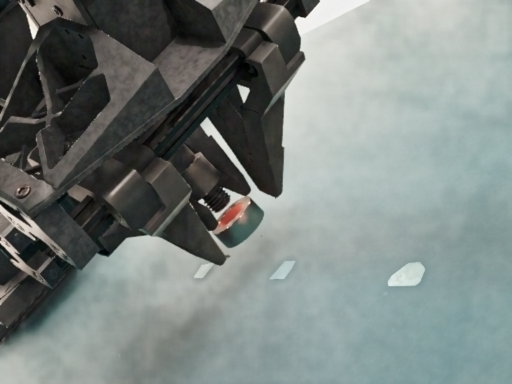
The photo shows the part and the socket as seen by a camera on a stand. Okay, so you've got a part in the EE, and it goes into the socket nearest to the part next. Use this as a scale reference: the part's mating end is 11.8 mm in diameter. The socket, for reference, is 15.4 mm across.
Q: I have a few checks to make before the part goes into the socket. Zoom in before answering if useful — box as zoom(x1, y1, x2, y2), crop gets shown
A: zoom(150, 130, 260, 240)
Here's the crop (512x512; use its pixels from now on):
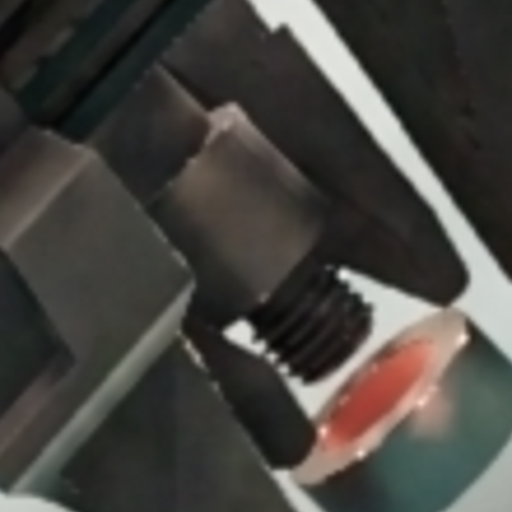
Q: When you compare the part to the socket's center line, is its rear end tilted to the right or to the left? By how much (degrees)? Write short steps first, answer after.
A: Lower end at (344, 351)
30 mm back along its center line: (141, 148)
If it were straight, that would be at (143, 149)
The difference has a component of 0.1 px to the left
At about 9.87 px/mm, that's 0.1 / 9.87 = 0.0 mm
Its rear end leans asin(0.0 / 30) = 0° that way
Answer: 0°
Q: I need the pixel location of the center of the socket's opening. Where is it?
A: (376, 394)
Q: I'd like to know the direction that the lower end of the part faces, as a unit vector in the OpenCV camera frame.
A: [0.68, 0.69, 0.25]
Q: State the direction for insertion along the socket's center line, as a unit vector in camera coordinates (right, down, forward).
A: [0.67, 0.69, 0.29]
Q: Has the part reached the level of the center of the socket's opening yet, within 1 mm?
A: no
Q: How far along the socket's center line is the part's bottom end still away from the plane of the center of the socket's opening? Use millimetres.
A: 4.3 mm
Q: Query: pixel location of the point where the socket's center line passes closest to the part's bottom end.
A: (347, 366)
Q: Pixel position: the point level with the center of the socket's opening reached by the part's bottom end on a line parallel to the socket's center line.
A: (372, 380)
